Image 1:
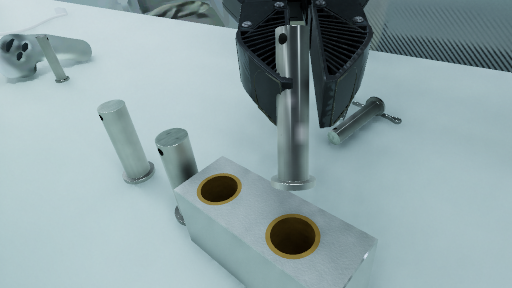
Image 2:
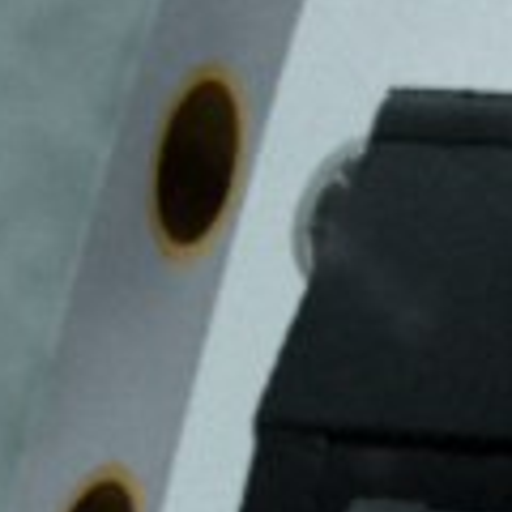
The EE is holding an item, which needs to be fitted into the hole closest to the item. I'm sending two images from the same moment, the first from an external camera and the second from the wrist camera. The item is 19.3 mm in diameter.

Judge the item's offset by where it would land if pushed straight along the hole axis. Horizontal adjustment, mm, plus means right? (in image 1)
-1.3 mm
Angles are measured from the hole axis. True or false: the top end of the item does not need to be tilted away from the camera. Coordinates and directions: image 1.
True
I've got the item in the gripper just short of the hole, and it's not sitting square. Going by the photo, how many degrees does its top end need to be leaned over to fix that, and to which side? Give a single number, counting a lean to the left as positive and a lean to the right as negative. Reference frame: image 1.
2°
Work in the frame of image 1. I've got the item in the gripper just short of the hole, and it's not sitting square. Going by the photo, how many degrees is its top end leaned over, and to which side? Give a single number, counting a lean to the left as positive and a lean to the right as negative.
-2°
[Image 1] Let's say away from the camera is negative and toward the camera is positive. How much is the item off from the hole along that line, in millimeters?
-7.4 mm
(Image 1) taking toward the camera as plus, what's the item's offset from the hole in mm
-7.4 mm
